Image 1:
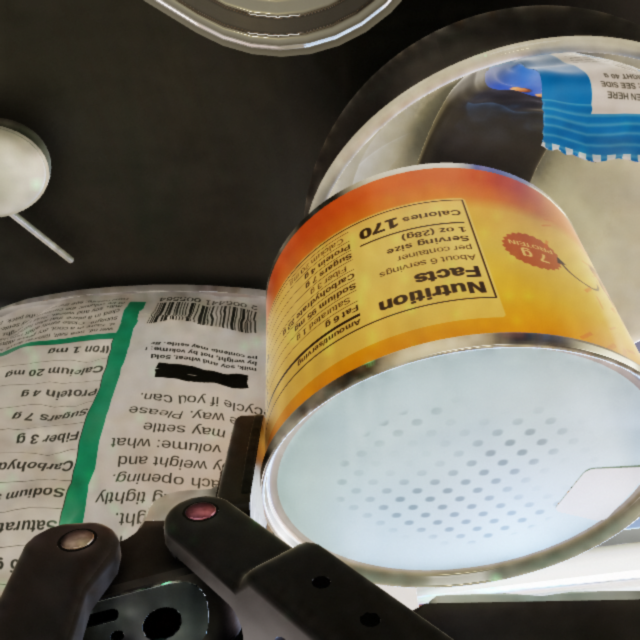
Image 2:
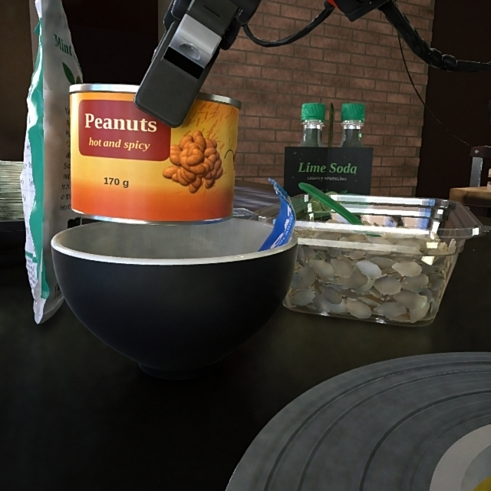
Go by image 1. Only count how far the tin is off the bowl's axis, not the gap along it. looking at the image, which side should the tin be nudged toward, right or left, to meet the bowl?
right
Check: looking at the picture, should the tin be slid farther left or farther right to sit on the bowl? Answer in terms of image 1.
Farther right
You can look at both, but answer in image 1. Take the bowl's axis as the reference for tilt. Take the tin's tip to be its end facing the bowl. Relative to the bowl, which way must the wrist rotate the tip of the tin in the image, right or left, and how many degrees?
Right, 2 degrees
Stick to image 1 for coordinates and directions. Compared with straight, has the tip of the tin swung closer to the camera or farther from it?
farther
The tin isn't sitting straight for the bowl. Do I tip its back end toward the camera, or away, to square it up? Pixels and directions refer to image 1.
Away
